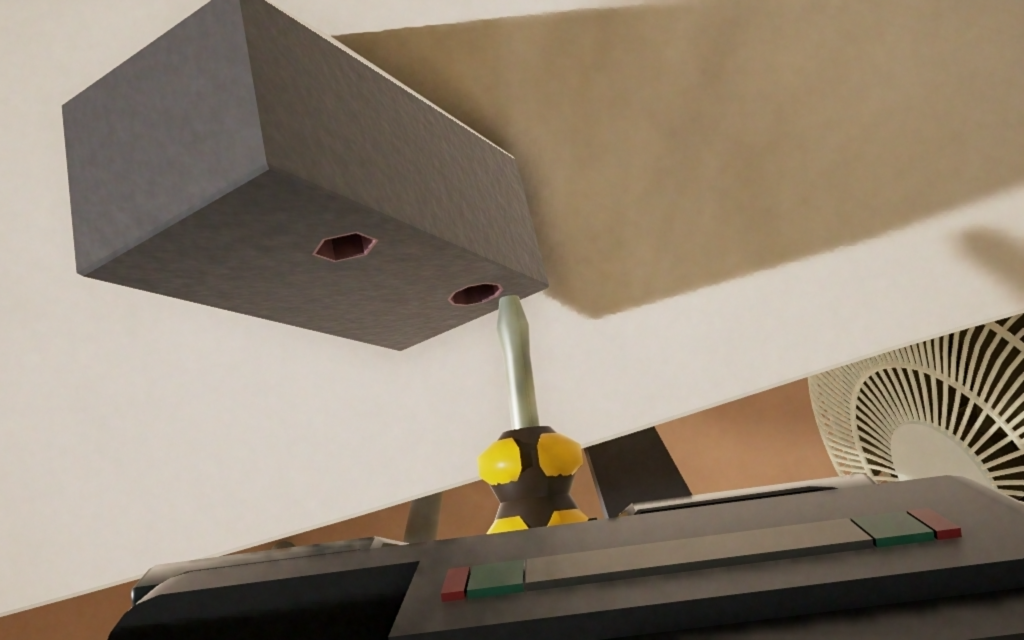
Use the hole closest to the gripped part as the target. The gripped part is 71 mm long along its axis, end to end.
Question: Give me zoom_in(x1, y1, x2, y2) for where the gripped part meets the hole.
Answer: zoom_in(340, 200, 640, 500)
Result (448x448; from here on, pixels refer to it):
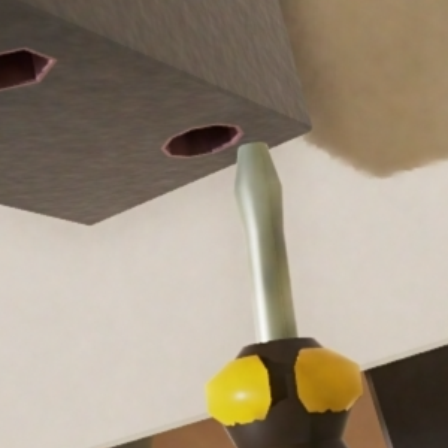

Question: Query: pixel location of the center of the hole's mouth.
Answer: x=202, y=141

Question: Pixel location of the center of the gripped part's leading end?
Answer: x=252, y=146

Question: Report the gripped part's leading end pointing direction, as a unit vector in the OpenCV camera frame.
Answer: [-0.13, -0.97, 0.22]

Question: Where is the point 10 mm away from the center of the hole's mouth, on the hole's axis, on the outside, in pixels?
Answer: x=221, y=221

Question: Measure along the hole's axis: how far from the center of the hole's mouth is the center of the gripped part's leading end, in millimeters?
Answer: 4 mm

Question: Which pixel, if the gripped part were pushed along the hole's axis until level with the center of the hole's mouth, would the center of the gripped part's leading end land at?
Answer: x=244, y=115

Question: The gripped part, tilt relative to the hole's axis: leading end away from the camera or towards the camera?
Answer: towards

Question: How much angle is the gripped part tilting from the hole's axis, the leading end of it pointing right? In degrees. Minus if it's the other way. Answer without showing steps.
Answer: 6

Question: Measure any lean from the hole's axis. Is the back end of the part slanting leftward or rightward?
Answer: It slants leftward.

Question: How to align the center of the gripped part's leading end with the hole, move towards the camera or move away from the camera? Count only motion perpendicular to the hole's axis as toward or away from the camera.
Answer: away
